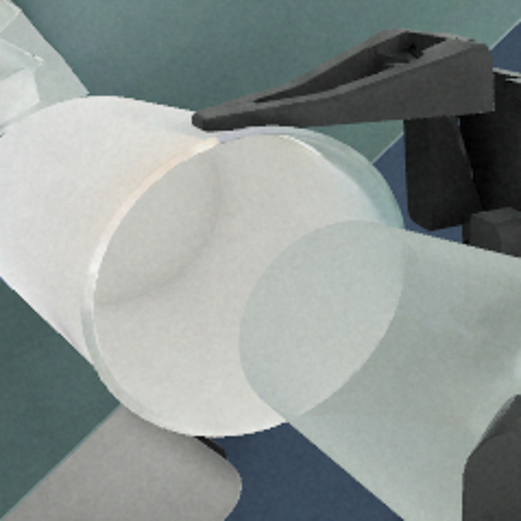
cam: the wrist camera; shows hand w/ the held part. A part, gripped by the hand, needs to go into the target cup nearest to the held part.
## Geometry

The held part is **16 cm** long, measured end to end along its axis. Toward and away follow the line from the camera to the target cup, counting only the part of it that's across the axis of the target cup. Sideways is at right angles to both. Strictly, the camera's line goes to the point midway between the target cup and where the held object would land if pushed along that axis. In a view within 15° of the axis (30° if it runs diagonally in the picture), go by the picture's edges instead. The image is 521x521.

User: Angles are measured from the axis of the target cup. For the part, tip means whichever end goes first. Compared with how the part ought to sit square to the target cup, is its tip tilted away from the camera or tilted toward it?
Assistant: Toward it
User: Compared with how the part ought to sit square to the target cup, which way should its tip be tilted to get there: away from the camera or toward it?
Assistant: Away from the camera
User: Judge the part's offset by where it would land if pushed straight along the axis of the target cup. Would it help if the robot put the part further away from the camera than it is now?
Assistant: No
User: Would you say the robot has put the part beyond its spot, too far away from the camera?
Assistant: Yes
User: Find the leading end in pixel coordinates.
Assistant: (340, 317)
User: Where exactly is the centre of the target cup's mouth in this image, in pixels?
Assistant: (269, 281)
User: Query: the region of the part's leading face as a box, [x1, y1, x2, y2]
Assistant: [238, 220, 425, 415]
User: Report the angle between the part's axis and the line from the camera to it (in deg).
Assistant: 38°
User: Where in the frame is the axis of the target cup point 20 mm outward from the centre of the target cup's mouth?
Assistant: (307, 300)
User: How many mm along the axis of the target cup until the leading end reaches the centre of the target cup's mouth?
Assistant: 32 mm
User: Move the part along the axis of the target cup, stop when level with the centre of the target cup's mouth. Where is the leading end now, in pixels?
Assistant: (279, 286)
